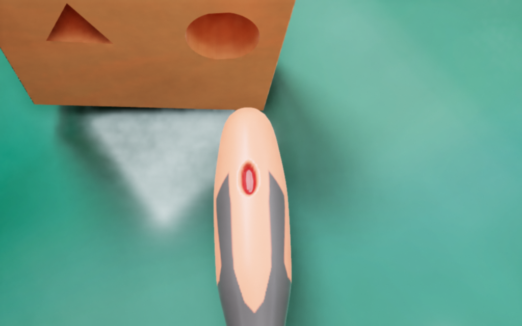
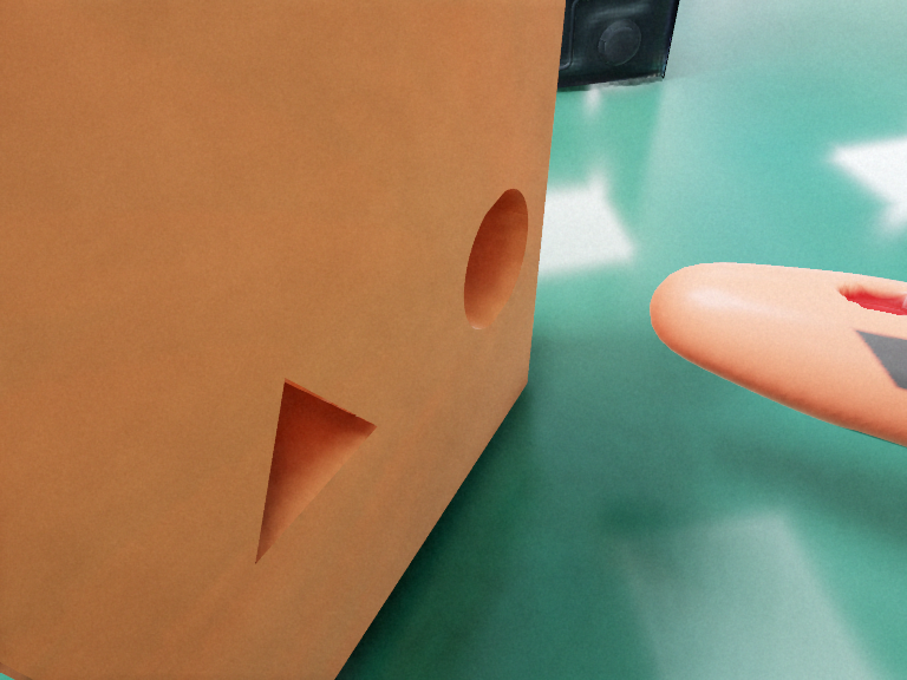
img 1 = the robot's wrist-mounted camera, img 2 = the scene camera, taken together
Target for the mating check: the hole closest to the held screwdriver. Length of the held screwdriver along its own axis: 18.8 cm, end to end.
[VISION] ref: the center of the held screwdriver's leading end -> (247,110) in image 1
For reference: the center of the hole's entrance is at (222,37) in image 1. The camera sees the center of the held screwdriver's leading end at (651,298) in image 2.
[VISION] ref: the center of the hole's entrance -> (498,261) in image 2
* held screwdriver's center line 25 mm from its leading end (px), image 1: (249,175)
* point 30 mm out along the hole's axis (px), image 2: (659,305)
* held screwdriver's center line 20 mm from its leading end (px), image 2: (772,330)
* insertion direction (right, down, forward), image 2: [-0.86, -0.31, 0.40]
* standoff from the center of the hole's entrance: 28 mm
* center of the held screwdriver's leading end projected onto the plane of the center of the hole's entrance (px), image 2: (516,262)
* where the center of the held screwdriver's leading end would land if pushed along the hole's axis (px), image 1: (244,46)
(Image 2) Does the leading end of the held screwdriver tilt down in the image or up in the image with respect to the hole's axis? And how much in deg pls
0.4° down
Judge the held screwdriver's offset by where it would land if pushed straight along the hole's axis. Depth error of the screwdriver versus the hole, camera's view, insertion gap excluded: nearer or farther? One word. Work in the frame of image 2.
farther
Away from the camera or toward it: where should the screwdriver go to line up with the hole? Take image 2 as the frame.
Toward it
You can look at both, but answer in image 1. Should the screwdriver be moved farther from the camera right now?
No
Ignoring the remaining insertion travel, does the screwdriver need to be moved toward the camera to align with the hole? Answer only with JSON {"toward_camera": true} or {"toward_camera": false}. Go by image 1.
{"toward_camera": true}
